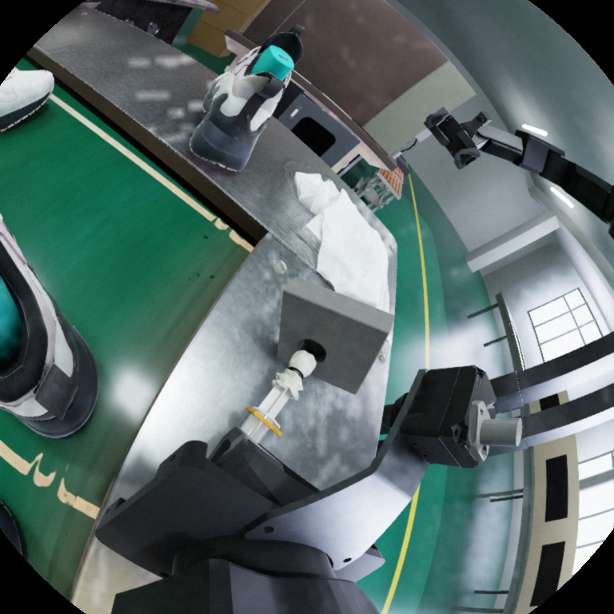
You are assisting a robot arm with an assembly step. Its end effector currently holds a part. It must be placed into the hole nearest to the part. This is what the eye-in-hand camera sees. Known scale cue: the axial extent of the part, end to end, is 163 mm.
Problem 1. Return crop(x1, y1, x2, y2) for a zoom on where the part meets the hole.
crop(250, 320, 350, 420)
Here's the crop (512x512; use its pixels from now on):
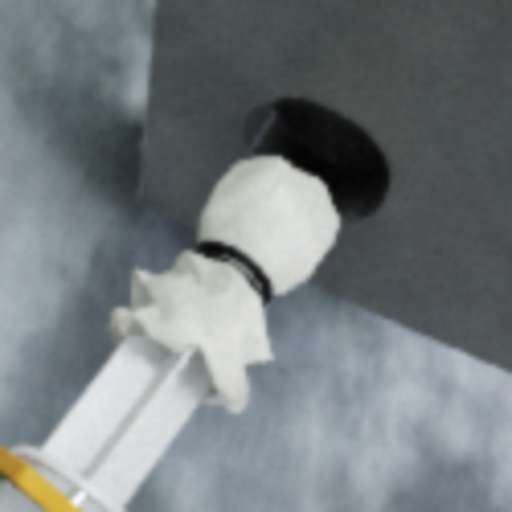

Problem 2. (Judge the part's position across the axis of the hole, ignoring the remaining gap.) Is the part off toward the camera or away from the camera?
away from the camera

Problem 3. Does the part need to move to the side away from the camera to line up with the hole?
No

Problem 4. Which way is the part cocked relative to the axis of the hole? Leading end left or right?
Right

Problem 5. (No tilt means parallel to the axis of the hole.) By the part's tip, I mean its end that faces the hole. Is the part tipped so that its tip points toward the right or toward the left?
Its tip points toward the right.

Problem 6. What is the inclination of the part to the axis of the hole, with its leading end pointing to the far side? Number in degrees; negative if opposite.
-8

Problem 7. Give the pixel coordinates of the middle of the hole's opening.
[316, 160]

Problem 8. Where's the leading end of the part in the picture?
[301, 183]

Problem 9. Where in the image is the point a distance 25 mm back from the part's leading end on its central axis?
[212, 306]

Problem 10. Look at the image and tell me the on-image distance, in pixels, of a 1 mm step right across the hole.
6.6

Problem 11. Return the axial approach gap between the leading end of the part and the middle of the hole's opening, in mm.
3.0

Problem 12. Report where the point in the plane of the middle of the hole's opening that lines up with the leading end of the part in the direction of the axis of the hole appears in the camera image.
[309, 169]

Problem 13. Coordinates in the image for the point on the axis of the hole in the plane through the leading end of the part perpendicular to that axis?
[307, 174]
